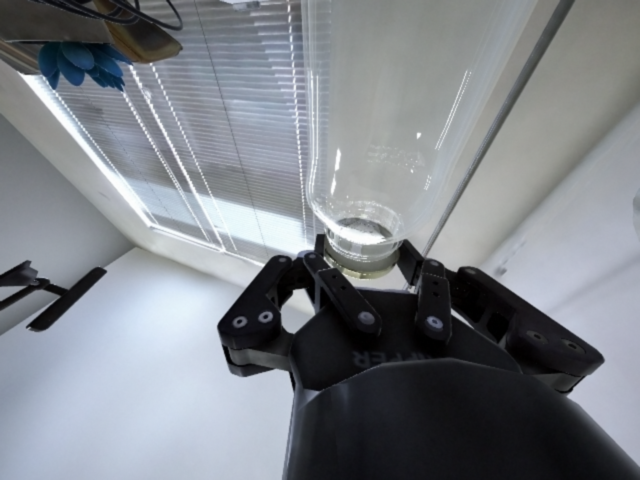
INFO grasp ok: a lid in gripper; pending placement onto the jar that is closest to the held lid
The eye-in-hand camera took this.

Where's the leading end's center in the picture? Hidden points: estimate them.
x=361, y=241
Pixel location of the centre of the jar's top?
x=361, y=235
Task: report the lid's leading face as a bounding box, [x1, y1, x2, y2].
[322, 217, 400, 273]
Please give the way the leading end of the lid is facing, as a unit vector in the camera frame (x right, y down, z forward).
[0.07, -0.70, -0.71]
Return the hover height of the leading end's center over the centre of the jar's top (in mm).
6.1 mm
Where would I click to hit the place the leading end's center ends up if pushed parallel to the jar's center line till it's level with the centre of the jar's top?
x=362, y=235
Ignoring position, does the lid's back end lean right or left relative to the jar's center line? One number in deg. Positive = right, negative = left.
-4.2
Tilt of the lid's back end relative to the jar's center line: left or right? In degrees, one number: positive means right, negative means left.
-4.2
